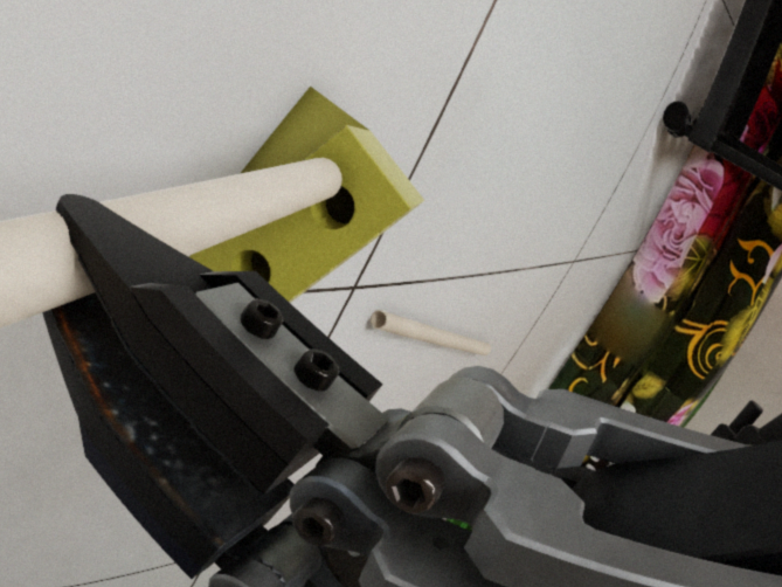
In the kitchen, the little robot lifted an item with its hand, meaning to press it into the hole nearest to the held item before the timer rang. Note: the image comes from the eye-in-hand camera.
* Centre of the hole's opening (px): (332, 206)
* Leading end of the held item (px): (322, 178)
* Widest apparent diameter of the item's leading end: 42 px
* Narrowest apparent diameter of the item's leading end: 38 px
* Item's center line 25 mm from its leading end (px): (295, 186)
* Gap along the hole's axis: 4.5 mm
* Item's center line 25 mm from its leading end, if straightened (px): (299, 180)
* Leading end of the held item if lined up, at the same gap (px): (329, 207)
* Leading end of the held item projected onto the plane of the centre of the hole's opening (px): (325, 178)

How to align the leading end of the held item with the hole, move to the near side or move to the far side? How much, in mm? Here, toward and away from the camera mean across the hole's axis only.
0.6 mm to the near side

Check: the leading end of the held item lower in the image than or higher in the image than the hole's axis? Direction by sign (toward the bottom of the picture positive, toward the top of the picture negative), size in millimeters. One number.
-11.3

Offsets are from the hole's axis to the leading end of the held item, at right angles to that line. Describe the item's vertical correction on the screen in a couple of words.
Move it down

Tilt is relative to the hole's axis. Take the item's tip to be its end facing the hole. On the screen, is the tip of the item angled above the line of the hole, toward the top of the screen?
Yes

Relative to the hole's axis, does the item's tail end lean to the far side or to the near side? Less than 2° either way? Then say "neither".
Far side

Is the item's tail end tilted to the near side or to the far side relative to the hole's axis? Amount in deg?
4° to the far side
